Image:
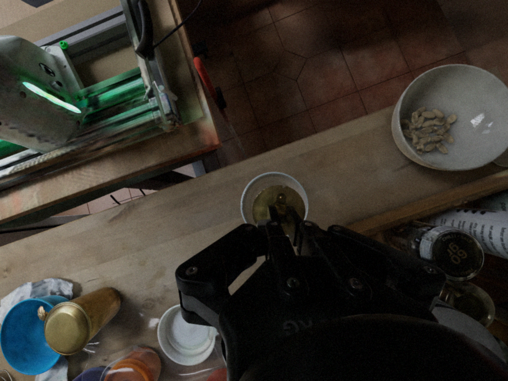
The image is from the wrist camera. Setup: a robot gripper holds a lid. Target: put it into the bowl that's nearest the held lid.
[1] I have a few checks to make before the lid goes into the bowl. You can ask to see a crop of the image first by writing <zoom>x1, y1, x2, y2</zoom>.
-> <zoom>230, 140, 380, 290</zoom>
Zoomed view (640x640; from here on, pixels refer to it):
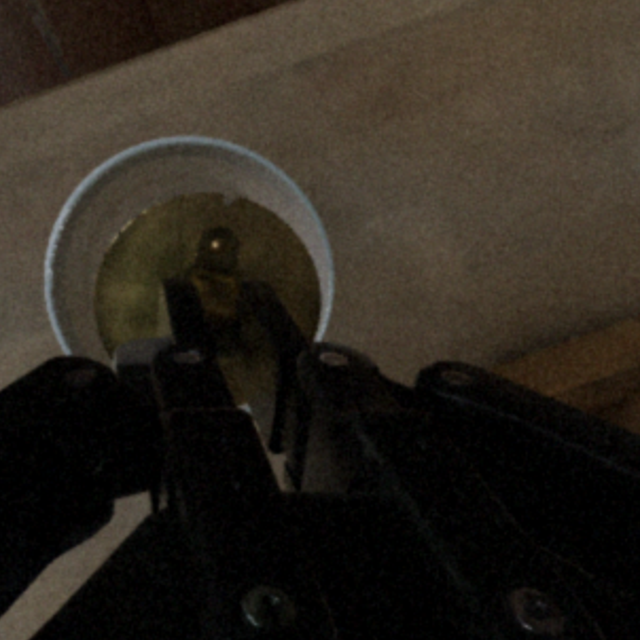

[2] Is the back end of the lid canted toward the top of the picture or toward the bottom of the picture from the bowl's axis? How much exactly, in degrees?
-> down, 12°

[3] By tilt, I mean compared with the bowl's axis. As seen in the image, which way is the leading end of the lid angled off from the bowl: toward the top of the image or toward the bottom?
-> top

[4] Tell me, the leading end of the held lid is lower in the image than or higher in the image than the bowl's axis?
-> lower

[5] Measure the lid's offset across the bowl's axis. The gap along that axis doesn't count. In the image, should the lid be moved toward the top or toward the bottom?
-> Top

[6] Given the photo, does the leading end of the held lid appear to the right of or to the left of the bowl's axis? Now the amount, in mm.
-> right, 4 mm

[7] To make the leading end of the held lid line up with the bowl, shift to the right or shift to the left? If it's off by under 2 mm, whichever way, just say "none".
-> left

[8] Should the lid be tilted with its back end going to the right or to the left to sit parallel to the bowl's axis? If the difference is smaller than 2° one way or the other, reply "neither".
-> neither
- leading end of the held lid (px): [205, 302]
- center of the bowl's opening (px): [188, 280]
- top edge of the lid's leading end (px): [206, 191]
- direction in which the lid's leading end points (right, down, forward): [0.08, -0.15, 0.99]
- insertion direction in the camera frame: [0.09, 0.06, 0.99]

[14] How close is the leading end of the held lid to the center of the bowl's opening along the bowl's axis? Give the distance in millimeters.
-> Unclear when looking along the axis: about 17 to 40 mm. A side view would settle it.
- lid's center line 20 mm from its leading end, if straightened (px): [209, 307]
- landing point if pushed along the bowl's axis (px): [201, 297]
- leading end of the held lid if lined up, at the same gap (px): [190, 283]
